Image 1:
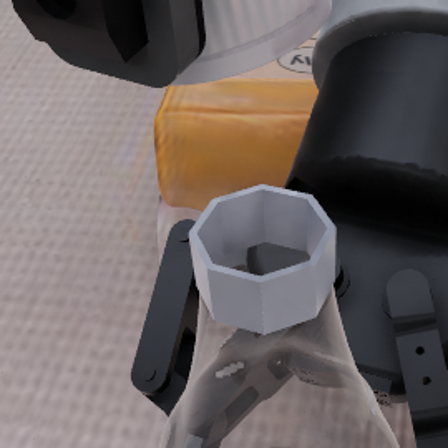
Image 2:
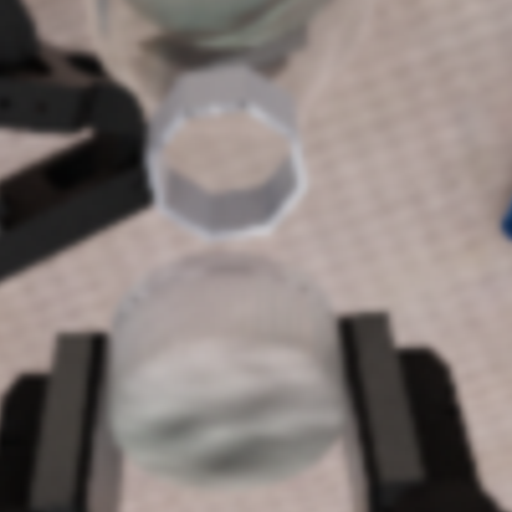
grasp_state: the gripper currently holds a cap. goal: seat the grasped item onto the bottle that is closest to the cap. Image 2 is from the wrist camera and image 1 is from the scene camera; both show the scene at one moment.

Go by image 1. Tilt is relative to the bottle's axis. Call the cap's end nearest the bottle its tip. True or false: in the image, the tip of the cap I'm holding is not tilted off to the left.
True
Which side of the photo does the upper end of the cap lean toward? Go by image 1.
The left.
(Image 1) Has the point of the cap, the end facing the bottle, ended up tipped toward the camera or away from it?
Toward the camera
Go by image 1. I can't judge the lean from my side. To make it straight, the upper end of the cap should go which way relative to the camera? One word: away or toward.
toward
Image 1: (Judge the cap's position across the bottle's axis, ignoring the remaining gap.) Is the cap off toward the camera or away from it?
away
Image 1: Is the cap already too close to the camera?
No
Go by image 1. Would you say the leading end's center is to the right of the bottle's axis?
No
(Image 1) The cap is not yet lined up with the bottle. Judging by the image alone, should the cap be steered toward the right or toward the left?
Toward the right
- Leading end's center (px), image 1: (226, 31)
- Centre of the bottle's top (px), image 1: (262, 230)
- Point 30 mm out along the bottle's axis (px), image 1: (252, 79)
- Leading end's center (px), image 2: (224, 331)
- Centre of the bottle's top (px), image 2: (226, 173)
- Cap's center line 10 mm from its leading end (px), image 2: (226, 386)
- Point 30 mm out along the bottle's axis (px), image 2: (226, 279)
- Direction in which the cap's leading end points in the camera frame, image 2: [-0.07, -0.63, 0.77]
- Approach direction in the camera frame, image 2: [-0.05, -0.45, 0.89]
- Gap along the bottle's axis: 37 mm
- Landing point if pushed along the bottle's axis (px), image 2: (224, 196)
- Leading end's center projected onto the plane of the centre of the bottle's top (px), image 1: (243, 221)
